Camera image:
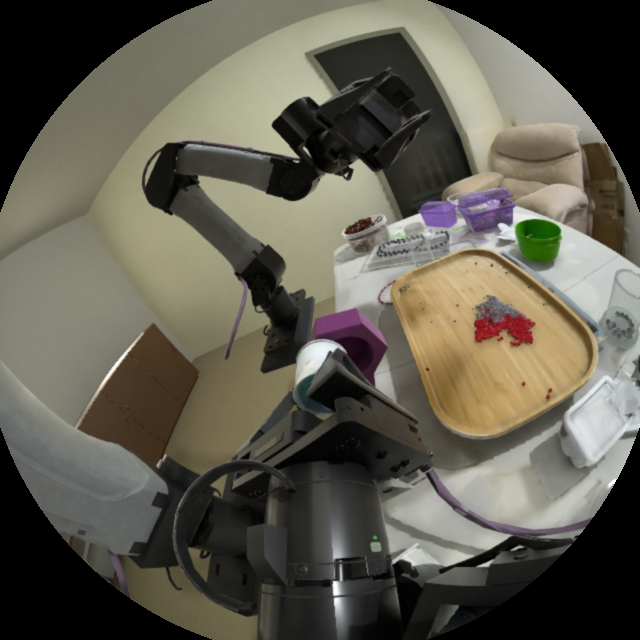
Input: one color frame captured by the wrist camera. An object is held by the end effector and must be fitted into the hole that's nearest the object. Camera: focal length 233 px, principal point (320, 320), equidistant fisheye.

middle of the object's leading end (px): (322, 361)
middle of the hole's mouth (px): (347, 358)
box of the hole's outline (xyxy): [320, 336, 373, 377]
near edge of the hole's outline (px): (344, 336)
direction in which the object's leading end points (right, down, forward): [-0.03, -0.44, 0.90]
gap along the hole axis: 3.6 mm
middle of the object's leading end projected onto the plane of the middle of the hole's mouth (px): (321, 358)
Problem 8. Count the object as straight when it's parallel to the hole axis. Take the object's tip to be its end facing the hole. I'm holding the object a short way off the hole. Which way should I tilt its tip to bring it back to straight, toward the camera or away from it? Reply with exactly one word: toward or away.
toward
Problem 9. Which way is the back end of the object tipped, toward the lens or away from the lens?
Toward the lens
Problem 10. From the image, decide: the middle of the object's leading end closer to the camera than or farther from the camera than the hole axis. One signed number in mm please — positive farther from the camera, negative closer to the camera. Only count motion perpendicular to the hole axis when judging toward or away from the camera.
-4.8
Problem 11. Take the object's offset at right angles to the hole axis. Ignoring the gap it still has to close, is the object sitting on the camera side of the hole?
Yes
